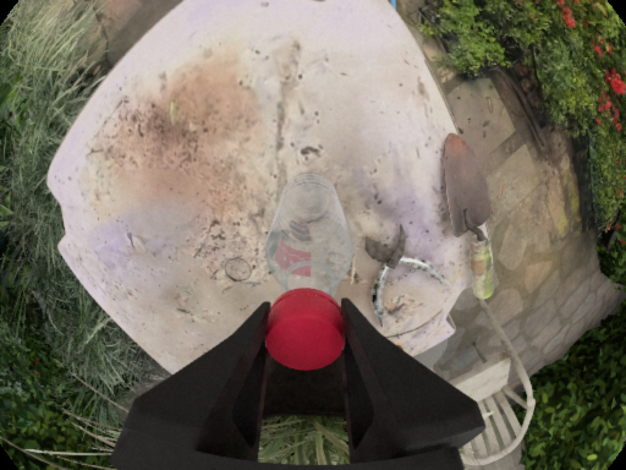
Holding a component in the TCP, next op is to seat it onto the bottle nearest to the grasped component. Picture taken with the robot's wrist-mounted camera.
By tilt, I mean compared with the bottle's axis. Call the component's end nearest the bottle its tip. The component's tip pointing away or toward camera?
away
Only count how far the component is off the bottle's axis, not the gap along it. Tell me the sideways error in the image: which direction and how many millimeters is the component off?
Left, 1 mm
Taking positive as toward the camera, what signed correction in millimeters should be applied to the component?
-9 mm
